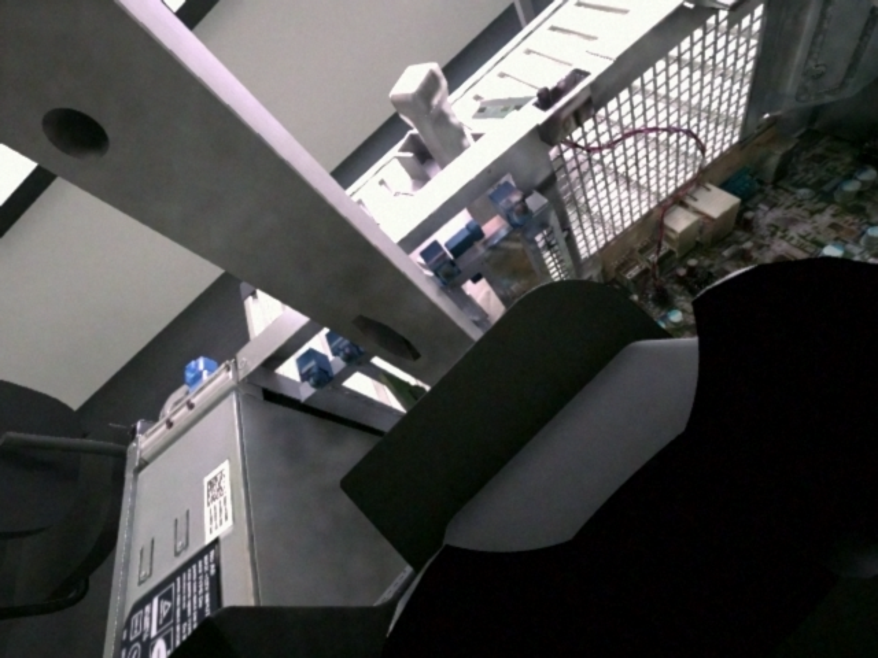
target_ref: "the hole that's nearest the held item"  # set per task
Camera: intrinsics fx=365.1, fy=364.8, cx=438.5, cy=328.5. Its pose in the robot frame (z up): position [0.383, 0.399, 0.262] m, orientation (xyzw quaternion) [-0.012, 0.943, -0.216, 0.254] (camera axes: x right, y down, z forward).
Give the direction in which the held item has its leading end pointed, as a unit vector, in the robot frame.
[0.71, -0.68, 0.20]
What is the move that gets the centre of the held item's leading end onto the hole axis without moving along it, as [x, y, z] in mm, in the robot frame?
[-4.2, -3.2, 8.3]
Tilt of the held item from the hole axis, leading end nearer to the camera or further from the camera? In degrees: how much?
7.6° nearer
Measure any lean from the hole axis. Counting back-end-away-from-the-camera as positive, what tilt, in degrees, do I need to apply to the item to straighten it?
-7.6 degrees
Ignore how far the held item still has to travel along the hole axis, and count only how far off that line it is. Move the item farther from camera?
No
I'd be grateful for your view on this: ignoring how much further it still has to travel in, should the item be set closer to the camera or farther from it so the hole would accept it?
closer
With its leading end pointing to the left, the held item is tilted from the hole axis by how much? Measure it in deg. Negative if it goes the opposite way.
+12.5
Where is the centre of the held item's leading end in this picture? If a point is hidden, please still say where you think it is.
(403,382)
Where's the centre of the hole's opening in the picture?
(390,340)
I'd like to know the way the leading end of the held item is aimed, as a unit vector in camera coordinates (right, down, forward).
[-0.62, -0.63, 0.46]
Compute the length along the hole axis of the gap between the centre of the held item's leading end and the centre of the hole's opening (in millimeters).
10.0
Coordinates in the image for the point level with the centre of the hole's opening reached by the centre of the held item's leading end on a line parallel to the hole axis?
(392,359)
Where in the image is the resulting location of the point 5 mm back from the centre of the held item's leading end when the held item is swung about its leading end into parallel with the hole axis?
(409,394)
